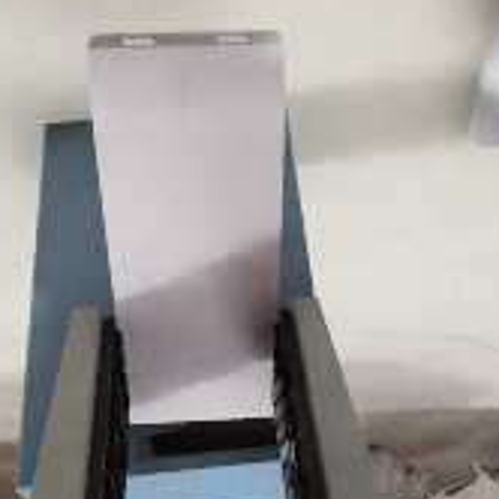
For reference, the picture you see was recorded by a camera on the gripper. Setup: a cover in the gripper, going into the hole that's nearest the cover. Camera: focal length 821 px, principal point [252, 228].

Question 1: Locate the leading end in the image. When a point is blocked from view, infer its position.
[202, 416]
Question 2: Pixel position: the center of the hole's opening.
[222, 434]
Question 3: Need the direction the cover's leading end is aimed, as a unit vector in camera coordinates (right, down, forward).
[-0.01, 0.82, 0.57]
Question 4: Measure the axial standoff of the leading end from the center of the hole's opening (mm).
9.0 mm
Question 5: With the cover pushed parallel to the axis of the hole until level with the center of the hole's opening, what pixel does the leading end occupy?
[207, 434]
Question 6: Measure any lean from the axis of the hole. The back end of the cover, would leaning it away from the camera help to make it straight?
No
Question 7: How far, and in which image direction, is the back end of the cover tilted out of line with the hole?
9° to the right
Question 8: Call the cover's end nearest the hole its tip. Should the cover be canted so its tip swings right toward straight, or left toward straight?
Right
